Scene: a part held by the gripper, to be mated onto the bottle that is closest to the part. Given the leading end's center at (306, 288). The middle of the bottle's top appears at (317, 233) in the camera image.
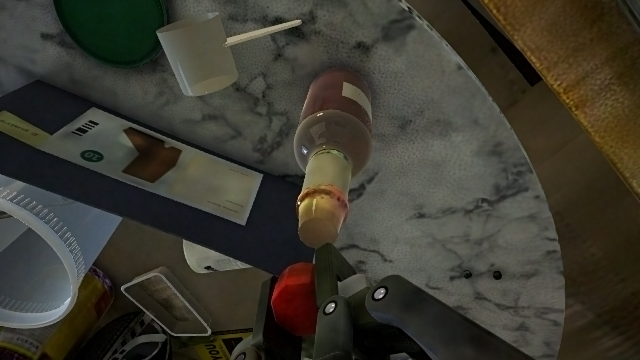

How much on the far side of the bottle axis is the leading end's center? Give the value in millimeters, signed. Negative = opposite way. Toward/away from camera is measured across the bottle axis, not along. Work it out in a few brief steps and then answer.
Leading end at (306, 288), bottle at (317, 233)
Gap along the axis ≈ 26.8 mm
Pushed straight on, it lands at (313, 246)
Its miss has a component of 13.2 px farther from the camera
Scale that way ≈ 1.68 px/mm
Offset = 13.2 / 1.68 = 7.9 mm
Answer: 7.9

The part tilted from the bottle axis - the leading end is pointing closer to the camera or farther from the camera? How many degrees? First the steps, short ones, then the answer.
If it were straight, the part would be seen about 46° from end-on
It's seen about 34° from end-on
Its rear end leans 46 - 34 = 12° closer to the camera, so its leading end points farther from the camera
Answer: 12° farther
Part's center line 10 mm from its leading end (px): (304, 303)
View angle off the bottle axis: 39°
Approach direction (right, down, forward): [0.10, -0.52, 0.85]
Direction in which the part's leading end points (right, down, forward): [0.06, -0.33, 0.94]
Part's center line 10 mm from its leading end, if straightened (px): (303, 307)
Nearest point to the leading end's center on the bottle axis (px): (311, 275)
